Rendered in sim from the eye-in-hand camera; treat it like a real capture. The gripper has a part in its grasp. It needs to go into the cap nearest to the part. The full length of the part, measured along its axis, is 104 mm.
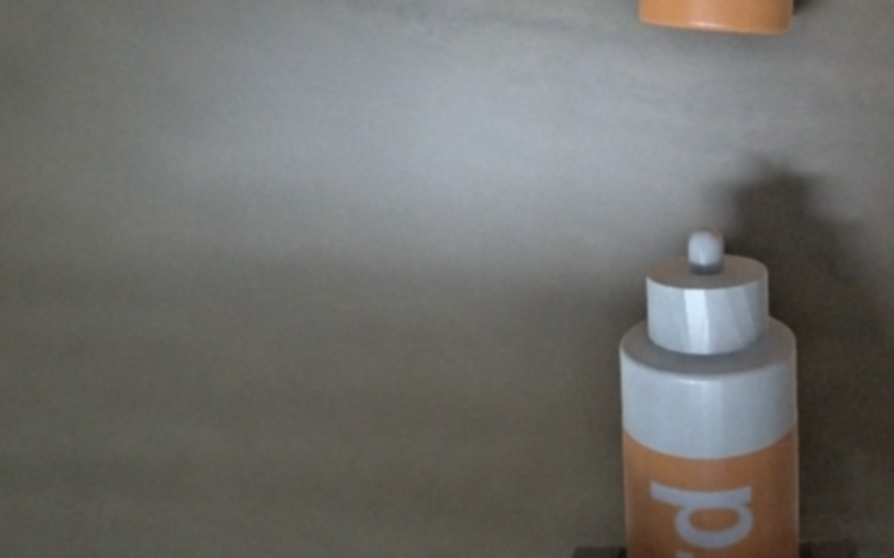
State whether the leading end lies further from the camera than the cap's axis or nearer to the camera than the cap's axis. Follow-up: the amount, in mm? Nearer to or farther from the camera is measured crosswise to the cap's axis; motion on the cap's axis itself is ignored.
Hard to tell from this view: probably between 14.0 mm nearer and 4.0 mm nearer. A closer look or another angle would help.

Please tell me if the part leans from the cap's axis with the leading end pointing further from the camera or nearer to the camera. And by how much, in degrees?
8° further

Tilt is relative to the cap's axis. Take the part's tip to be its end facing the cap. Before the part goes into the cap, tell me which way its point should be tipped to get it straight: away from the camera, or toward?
Toward

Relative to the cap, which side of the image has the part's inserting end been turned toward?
Left

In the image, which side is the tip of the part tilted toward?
Left

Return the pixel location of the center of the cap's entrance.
[714, 25]

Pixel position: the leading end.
[705, 226]

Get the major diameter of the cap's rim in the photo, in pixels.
128

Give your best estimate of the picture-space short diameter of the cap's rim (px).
9

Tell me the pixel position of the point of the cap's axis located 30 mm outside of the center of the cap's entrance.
[695, 279]

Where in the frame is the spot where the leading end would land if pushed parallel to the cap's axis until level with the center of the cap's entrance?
[720, 31]
